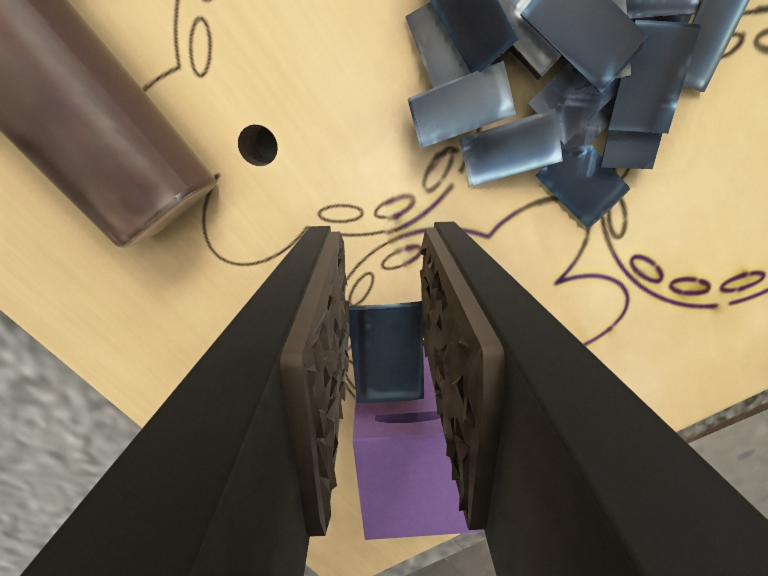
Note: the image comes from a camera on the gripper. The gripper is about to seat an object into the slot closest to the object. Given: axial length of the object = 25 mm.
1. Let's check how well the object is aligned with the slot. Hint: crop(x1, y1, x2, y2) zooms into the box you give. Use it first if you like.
crop(260, 280, 480, 500)
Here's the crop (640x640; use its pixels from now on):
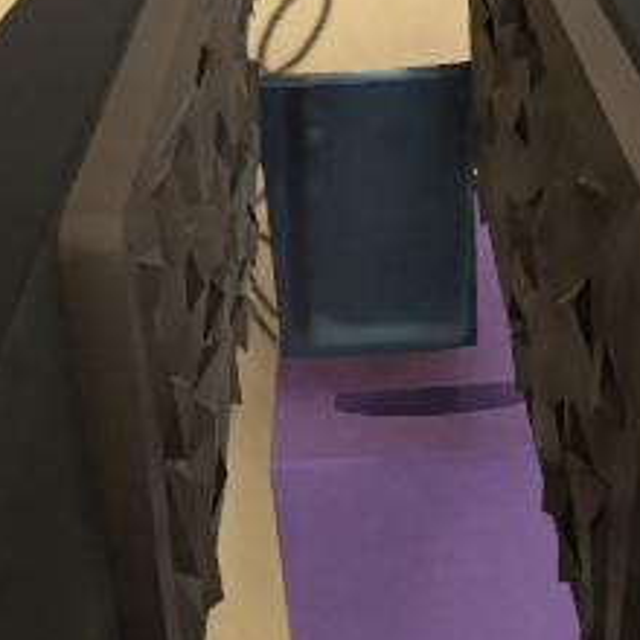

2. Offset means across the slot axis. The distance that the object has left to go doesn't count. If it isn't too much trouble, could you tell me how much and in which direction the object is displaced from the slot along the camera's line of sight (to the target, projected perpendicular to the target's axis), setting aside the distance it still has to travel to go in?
3.7 mm toward the camera

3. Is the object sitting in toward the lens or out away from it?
in

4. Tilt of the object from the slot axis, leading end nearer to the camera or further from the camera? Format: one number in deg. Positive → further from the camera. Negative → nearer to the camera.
1

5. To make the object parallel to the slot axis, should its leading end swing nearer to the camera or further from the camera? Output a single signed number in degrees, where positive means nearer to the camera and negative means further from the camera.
1

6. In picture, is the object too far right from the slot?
No

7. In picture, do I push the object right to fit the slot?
Yes

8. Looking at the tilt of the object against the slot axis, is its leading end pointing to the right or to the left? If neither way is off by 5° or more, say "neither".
neither

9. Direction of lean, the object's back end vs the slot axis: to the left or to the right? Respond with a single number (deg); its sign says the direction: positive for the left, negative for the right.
0

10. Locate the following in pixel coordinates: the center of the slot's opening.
[439, 400]

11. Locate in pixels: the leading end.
[380, 350]

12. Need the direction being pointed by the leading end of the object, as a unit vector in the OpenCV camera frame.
[0.06, 0.92, 0.40]

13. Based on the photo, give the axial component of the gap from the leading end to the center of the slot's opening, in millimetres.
8.6 mm

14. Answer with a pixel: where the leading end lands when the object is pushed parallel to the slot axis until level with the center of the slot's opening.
[386, 434]

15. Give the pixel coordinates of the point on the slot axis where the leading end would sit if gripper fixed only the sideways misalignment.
[435, 318]
